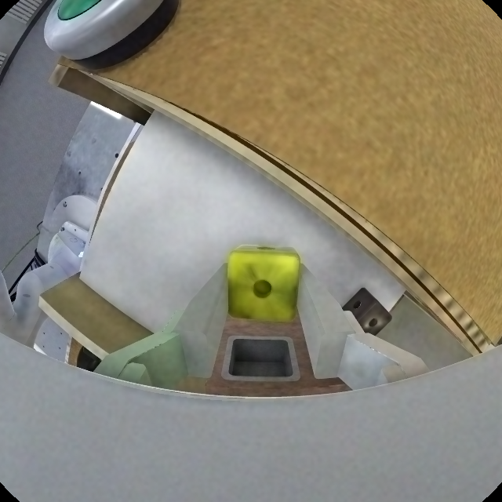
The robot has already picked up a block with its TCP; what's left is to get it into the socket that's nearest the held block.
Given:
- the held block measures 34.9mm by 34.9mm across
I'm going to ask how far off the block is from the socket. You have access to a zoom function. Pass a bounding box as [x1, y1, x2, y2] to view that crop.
[160, 220, 370, 430]
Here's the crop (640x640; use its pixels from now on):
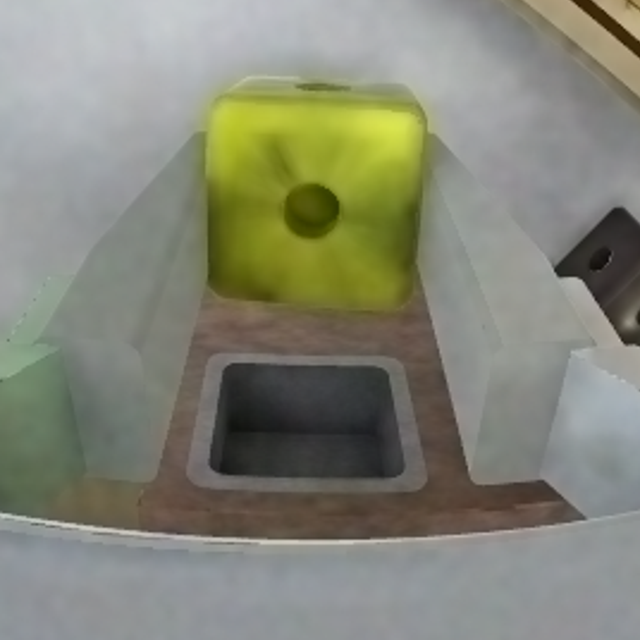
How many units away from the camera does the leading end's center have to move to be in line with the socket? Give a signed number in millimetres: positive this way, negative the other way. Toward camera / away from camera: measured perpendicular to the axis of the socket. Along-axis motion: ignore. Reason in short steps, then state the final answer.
Leading end at (313, 274), socket at (306, 416)
Gap along the axis ≈ 31.9 mm
Pushed straight in, it lands at (305, 407)
Its miss has a component of 9.1 px further from the camera
Scale that way ≈ 3.02 px/mm
Offset = 9.1 / 3.02 = 3.0 mm
So: -3.0
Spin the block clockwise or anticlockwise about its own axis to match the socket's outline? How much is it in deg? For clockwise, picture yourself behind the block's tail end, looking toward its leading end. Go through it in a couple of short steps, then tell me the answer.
Across its leading end, its midline runs from (224, 267) to (403, 279)
Matched to the socket, that would run from (222, 270) to (403, 276)
So it's rolled about 5° clockwise
So: 5° anticlockwise
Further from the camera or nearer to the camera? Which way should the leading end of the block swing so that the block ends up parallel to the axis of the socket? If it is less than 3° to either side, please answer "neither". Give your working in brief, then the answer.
Leading end at (313, 274)
30 mm back along its center line: (321, 115)
If it were straight, that would be at (321, 119)
The difference has a component of 5.2 px further from the camera
At about 1.58 px/mm, that's 5.2 / 1.58 = 3.3 mm
Its tail end leans asin(3.3 / 30) = 6° that way, so its leading end points nearer to the camera
So: Further
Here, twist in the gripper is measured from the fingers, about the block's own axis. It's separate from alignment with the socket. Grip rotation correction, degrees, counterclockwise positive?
+4°
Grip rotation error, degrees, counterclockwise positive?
-4°
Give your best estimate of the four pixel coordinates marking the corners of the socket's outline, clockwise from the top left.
(224, 361), (387, 366), (407, 478), (206, 473)
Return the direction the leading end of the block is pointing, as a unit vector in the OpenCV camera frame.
[-0.04, 0.99, 0.14]
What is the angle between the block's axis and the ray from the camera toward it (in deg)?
68
